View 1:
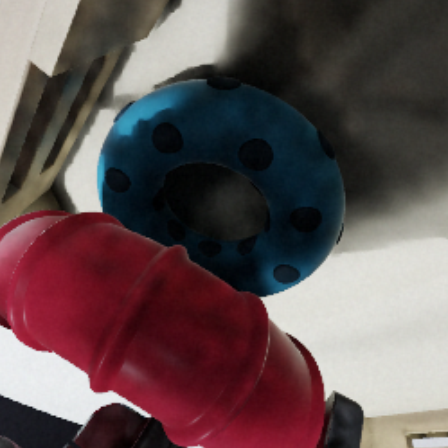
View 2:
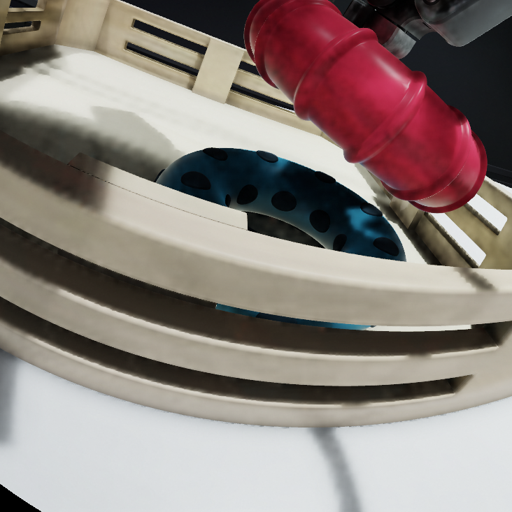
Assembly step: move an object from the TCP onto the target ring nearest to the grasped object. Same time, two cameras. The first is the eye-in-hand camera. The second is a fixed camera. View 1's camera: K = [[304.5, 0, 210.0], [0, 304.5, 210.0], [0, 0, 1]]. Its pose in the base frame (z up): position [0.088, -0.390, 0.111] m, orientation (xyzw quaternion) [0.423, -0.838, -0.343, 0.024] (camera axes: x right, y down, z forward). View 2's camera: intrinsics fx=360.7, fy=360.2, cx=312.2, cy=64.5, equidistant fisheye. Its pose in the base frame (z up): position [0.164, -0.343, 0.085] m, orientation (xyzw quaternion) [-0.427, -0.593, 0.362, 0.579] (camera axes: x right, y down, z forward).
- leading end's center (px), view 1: [176, 299]
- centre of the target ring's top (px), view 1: [203, 231]
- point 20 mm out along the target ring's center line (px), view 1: [186, 272]
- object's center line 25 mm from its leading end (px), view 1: [127, 381]
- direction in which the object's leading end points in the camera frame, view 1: [0.46, -0.71, 0.53]
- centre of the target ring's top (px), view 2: [296, 197]
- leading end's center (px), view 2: [337, 132]
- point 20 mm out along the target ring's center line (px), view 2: [318, 148]
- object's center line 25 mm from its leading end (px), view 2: [385, 77]
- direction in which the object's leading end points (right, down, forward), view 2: [-0.66, 0.75, 0.02]
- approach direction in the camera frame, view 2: [-0.38, 0.92, 0.07]
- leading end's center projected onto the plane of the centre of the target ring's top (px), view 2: [308, 197]
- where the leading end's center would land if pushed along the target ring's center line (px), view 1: [200, 241]
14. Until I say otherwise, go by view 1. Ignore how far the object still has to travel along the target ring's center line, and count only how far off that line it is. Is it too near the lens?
No
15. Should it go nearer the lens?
Yes
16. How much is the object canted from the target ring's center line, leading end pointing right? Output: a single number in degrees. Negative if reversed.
8
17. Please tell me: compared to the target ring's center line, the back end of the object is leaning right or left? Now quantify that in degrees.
left, 8°
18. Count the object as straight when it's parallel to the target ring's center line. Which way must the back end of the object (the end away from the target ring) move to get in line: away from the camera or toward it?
Toward it
